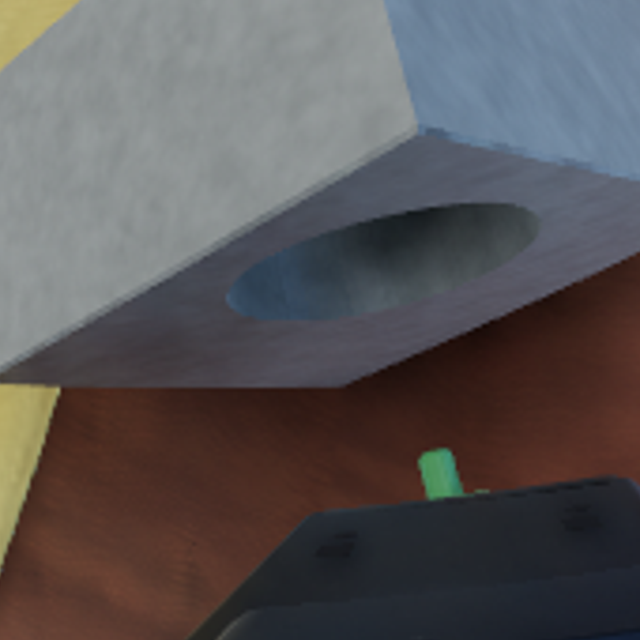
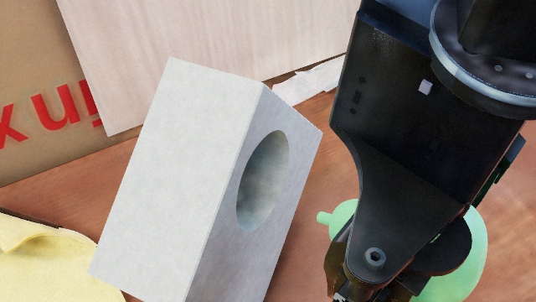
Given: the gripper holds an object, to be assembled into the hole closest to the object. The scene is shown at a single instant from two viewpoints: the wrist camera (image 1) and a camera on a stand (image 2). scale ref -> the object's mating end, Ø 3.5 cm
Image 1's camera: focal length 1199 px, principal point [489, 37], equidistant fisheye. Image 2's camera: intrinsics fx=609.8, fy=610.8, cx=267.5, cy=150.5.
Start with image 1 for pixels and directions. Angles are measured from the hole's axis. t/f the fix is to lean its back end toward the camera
false

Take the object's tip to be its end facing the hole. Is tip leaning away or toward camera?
away

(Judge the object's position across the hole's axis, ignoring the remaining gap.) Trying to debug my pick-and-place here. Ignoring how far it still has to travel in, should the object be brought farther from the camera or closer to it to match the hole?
Closer

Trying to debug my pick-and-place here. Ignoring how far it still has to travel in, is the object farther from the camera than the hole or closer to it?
Farther
